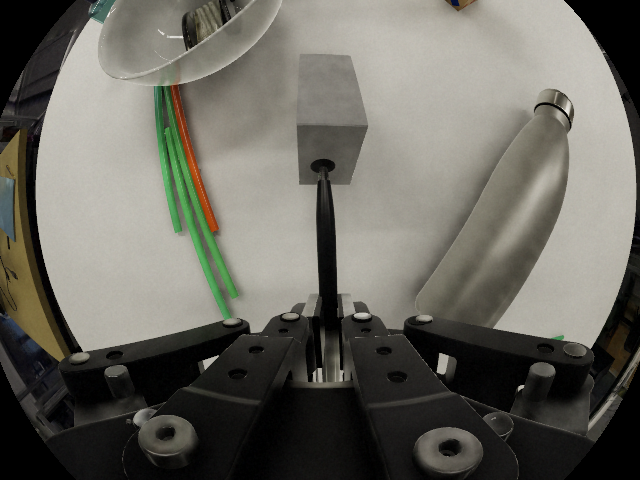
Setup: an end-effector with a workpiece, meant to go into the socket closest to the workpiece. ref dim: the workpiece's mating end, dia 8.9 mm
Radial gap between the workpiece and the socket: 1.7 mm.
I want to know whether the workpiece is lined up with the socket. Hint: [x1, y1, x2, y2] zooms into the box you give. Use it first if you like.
[280, 130, 400, 250]
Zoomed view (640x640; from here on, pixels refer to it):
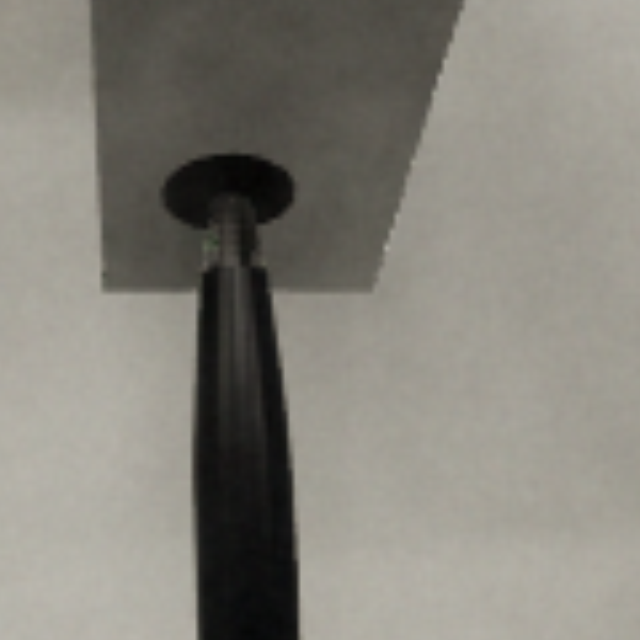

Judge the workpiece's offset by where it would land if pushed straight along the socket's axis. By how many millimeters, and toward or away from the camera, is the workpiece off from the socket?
4.0 mm toward the camera.

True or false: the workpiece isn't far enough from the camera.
True

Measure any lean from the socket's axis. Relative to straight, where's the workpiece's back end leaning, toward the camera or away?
It's leaning away from the camera.
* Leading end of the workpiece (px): (230, 197)
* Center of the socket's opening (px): (228, 194)
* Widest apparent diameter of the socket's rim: 134 px
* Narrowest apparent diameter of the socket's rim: 77 px
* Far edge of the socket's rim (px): (230, 231)
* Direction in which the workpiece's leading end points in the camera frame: [-0.04, -1.00, -0.06]
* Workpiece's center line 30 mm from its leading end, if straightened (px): (246, 515)
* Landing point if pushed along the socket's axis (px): (229, 168)
